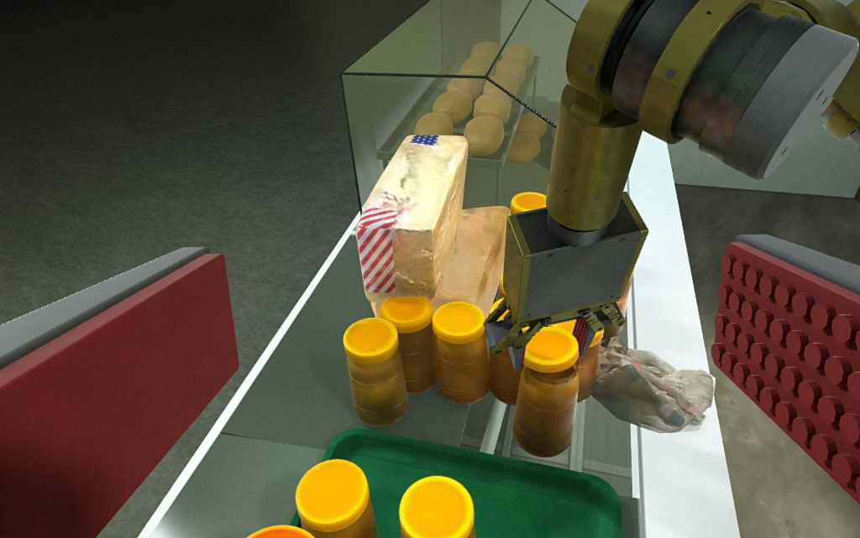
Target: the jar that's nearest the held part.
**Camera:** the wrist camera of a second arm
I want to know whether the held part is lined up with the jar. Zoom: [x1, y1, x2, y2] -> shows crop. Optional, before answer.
[490, 290, 610, 410]
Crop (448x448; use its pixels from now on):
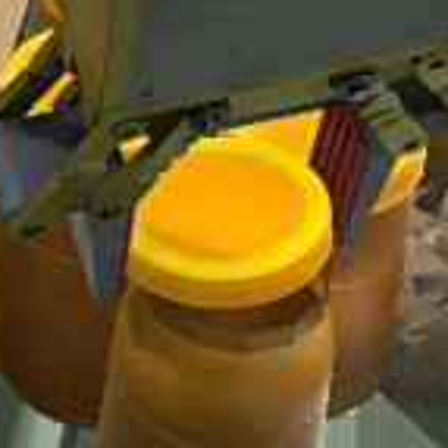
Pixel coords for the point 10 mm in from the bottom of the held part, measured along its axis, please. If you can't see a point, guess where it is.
(218, 204)
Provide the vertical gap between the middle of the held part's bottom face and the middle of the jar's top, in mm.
7.6
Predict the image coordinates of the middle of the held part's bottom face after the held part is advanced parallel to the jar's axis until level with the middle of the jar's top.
(217, 253)
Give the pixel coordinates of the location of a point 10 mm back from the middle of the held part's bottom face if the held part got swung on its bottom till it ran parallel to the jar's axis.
(222, 206)
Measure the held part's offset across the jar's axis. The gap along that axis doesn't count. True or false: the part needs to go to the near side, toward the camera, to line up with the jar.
True
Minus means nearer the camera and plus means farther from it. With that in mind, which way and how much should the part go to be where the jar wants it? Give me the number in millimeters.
-2.9 mm
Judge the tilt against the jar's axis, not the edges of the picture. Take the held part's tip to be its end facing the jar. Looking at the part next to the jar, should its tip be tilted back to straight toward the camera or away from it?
Its tip should be tilted back away from the camera.
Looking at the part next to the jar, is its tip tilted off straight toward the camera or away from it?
Its tip is tilted off toward the camera.
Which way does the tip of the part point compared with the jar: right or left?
Right
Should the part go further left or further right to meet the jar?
right
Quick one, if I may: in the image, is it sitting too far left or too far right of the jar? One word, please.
left
